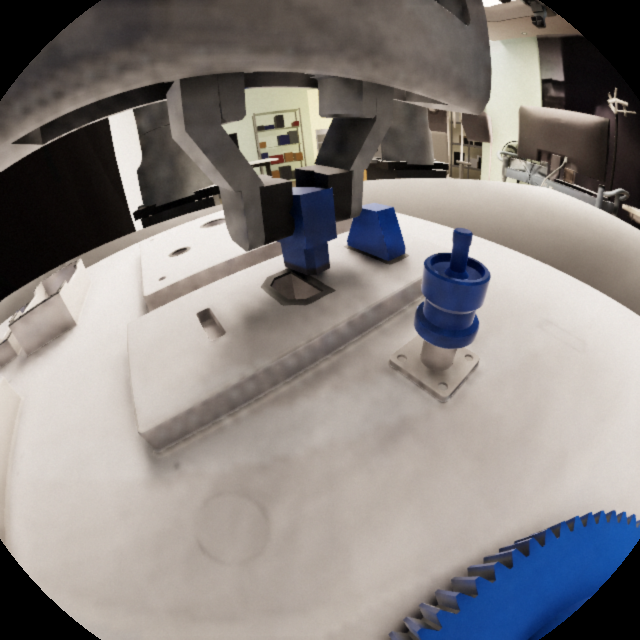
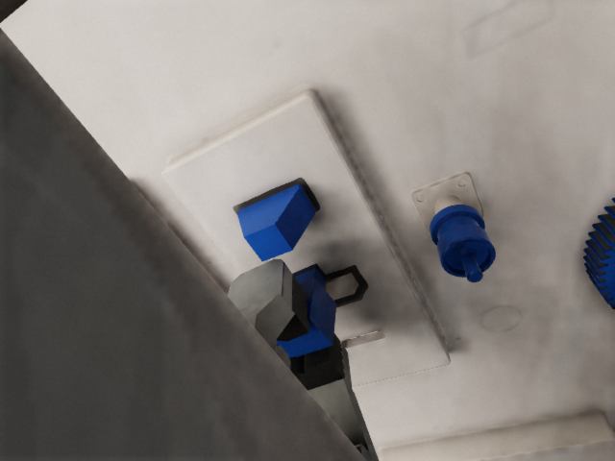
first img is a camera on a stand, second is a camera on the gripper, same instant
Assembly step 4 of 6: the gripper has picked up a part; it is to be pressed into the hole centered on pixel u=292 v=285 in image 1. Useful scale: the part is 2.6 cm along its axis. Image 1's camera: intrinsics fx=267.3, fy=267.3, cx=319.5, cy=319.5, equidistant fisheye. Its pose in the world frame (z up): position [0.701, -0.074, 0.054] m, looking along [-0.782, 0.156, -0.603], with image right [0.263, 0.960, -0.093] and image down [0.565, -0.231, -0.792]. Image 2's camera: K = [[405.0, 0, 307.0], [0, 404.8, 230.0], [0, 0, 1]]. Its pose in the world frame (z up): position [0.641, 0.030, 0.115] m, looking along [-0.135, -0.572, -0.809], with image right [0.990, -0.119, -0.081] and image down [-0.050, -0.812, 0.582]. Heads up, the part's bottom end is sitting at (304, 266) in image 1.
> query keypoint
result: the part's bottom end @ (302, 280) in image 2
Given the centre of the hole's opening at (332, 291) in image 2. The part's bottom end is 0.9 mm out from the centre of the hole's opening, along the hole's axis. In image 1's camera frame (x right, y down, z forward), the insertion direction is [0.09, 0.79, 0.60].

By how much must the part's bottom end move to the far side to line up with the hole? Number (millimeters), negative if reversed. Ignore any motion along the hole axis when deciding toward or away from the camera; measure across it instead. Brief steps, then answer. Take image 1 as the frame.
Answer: Image 1: leading end at (304, 266), hole at (292, 285)
Image 2: leading end at (302, 280), hole at (332, 291)
Let g be the gap along the axis, d the offset away from image 1's camera, and s the offset to the right in image 1
s ≈ 5.0 mm
In image 1 it looks 5.7 mm out along the axis: 0.87 g + 0.48 d - 0.02 s = 5.7
In image 2 it looks -10.3 mm across the axis (right is positive): -1.0 d + 0.02 s = -10.3
Solving: g = 0.9 mm, d = 10.4 mm
So: -10.4
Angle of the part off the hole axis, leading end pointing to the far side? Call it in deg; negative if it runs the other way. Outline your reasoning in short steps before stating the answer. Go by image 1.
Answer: If it were straight, the part would be seen about 65° from end-on
It's seen about 67° from end-on
Its back end leans 67 - 65 = 2° to the far side, so its leading end points to the near side
So: -2
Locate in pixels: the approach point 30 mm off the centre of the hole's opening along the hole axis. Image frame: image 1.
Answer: (276, 188)
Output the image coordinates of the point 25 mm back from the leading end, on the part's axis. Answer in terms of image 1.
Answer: (294, 193)
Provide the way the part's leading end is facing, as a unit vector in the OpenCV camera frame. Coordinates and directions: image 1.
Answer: [0.11, 0.81, 0.57]
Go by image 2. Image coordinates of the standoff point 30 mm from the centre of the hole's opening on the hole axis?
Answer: (329, 365)
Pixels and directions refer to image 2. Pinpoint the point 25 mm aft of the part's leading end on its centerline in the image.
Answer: (291, 340)
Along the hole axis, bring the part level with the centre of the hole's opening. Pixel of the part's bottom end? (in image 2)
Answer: (302, 278)
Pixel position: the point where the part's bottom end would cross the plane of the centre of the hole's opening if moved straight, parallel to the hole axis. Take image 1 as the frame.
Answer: (305, 268)
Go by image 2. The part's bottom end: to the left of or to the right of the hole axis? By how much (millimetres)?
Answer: left, 10.5 mm
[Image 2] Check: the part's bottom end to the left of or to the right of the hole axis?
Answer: left
